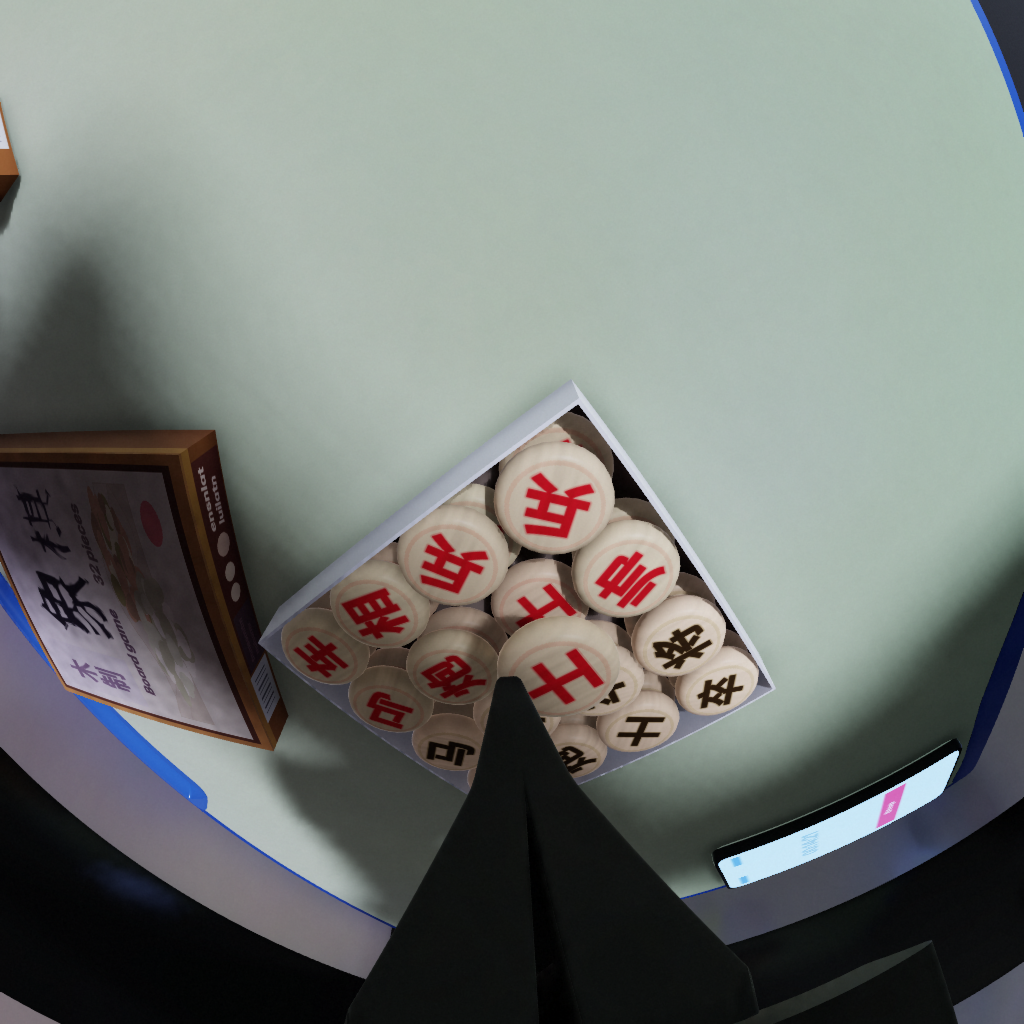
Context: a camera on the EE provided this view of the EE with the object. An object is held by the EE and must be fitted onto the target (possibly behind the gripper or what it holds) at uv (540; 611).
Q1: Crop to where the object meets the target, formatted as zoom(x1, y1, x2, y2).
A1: zoom(420, 470, 690, 740)
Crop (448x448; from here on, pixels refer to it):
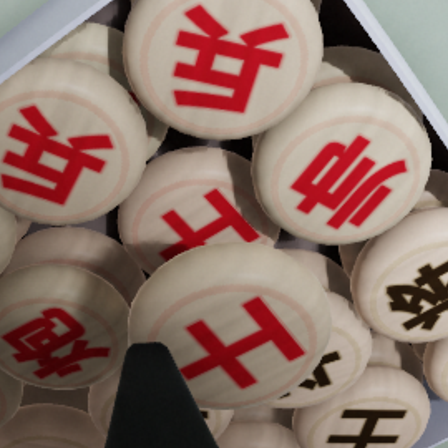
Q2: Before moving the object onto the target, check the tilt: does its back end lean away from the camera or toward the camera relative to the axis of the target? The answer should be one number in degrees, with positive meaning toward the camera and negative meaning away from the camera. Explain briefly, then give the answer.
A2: If it were straight, the object would be seen about 44° from end-on
It's seen about 41° from end-on
Its back end leans 44 - 41 = 3° toward the camera, so its leading end points away from the camera
Final answer: 3
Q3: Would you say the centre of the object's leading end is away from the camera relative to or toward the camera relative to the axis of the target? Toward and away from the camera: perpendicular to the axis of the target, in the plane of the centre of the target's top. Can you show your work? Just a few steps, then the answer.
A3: Leading end at (227, 309), target at (200, 235)
Gap along the axis ≈ 22.4 mm
Pushed straight on, it lands at (220, 210)
Its miss has a component of 23.6 px toward the camera
Scale that way ≈ 4.94 px/mm
Offset = 23.6 / 4.94 = 4.8 mm
Final answer: toward
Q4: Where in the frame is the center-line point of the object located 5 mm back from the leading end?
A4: (230, 334)
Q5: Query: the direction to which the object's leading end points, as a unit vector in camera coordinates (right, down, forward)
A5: [0.00, -0.42, 0.91]
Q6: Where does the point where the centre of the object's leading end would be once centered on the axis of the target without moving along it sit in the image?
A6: (204, 335)
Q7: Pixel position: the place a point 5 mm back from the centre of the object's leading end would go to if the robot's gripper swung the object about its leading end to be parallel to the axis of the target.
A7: (229, 336)
